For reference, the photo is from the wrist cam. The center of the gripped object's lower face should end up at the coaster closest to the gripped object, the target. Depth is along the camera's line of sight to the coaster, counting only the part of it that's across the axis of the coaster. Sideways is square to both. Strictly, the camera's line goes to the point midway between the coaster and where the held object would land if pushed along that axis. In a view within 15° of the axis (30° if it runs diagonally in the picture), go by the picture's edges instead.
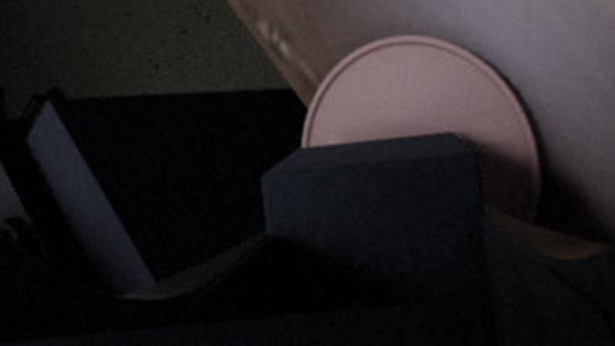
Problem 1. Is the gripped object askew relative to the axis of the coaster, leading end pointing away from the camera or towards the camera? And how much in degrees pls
Away, 25°

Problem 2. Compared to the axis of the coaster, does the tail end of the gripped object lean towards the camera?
Yes

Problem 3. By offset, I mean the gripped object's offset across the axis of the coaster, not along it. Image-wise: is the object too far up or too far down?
Too far down

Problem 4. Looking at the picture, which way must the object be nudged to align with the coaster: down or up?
Up

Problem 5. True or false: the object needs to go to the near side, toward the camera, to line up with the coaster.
True

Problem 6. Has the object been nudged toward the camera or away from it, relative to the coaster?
Away from it

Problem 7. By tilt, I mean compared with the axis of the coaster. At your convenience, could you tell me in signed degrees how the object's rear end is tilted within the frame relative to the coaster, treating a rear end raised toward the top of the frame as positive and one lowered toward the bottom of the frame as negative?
-11°

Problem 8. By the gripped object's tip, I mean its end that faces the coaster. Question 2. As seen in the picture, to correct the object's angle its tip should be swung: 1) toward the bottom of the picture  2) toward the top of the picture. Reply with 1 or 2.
1

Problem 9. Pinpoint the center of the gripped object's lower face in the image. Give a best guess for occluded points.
(382, 215)

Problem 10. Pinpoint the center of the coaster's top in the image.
(407, 164)

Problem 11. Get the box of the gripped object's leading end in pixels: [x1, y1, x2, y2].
[296, 131, 470, 298]

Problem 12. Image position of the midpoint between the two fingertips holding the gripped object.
(375, 221)

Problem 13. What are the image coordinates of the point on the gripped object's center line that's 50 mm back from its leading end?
(380, 267)

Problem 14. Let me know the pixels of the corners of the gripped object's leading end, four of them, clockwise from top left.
(296, 148), (452, 131), (470, 283), (313, 298)

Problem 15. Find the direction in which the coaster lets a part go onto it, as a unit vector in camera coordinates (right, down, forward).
[0.48, -0.02, 0.87]

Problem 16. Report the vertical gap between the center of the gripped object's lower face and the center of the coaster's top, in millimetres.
16.0 mm

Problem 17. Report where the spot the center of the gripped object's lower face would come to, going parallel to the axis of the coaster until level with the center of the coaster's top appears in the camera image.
(403, 205)

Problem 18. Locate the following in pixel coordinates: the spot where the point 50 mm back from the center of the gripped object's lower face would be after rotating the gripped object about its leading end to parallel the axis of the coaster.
(293, 262)

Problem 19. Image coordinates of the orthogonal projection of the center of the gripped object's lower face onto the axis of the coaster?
(387, 172)
